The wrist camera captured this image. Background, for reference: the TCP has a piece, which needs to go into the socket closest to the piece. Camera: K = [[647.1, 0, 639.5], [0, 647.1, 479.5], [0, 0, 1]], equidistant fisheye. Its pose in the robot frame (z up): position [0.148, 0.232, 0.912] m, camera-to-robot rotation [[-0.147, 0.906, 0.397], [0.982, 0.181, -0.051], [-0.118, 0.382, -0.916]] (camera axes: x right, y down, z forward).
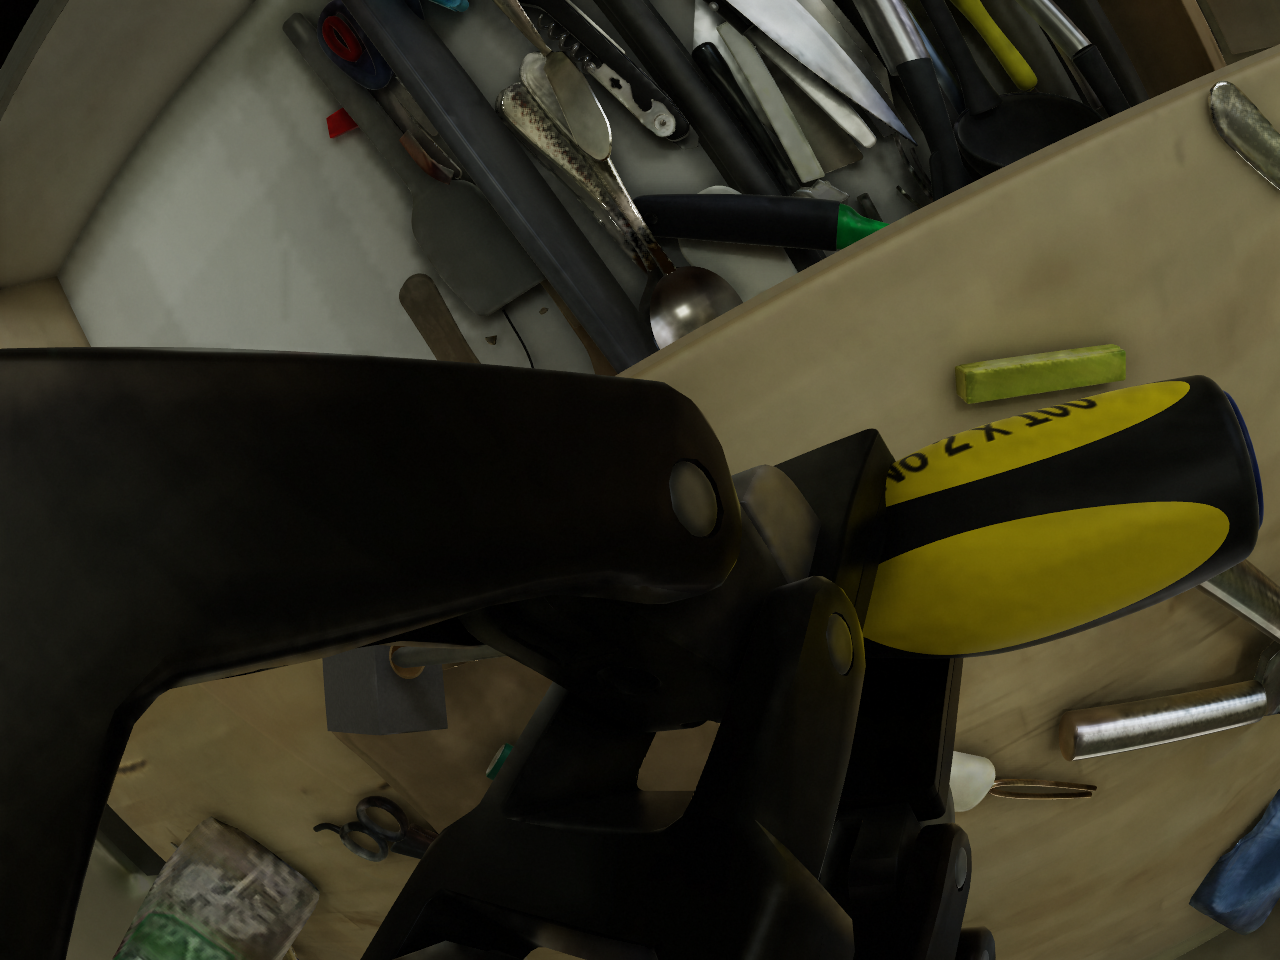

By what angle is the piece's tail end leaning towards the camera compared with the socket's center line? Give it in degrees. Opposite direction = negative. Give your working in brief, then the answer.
Leading end at (393, 658)
50 mm back along its center line: (484, 646)
If it were straight, that would be at (501, 645)
The difference has a component of 16.5 px closer to the camera
At about 3.09 px/mm, that's 16.5 / 3.09 = 5.3 mm
Its tail end leans asin(5.3 / 50) = 6° that way, so its leading end points farther from the camera
So: 6

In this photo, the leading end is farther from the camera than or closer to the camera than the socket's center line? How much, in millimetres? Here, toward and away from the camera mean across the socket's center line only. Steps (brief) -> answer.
Leading end at (393, 658), socket at (407, 657)
Gap along the axis ≈ 1.6 mm
Pushed straight in, it lands at (390, 659)
Its miss has a component of 17.4 px closer to the camera
Scale that way ≈ 2.69 px/mm
Offset = 17.4 / 2.69 = 6.5 mm
So: closer, 6.5 mm

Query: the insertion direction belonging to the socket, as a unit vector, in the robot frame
[0.57, -0.77, -0.30]

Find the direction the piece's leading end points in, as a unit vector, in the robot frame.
[0.60, -0.70, -0.38]

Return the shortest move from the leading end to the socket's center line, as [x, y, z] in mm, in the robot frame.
[2.0, 3.5, -5.1]
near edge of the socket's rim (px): (391, 658)
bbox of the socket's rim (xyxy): [391, 637, 423, 676]
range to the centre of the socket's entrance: 20.6 cm
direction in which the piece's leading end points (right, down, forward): [-0.73, 0.28, 0.62]
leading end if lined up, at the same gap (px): (410, 656)
